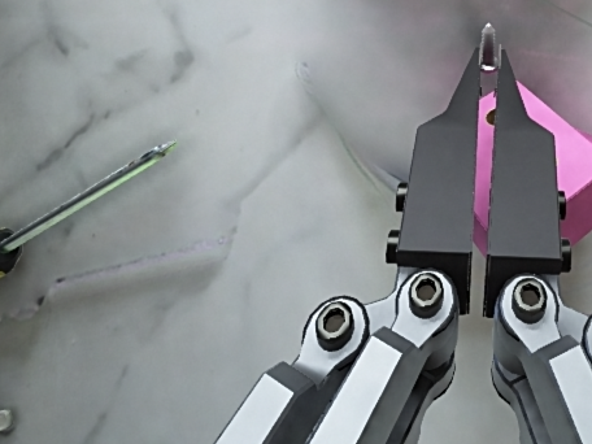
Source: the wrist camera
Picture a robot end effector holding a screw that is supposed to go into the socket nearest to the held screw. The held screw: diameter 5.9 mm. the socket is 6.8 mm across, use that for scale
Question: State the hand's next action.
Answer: Tilt the screw's back end 9° left and 3° farther from the camera, pivoting on its leading end. Move the screw 3.5 mm farther from the camera. Then guide it straight in.
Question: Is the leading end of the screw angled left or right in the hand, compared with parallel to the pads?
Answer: Right
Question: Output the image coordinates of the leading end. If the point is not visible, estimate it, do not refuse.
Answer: (488, 69)
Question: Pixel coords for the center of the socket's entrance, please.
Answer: (497, 116)
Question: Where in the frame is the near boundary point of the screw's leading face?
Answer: (490, 76)
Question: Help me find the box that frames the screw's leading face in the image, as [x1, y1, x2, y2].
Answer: [477, 61, 499, 76]
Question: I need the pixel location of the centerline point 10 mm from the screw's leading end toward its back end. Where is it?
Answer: (488, 39)
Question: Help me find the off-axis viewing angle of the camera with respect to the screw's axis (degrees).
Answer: 49
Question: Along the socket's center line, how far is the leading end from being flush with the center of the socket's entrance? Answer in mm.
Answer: 20.8 mm
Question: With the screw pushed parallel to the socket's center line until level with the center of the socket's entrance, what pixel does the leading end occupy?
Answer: (499, 125)
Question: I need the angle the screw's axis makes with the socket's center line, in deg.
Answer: 9
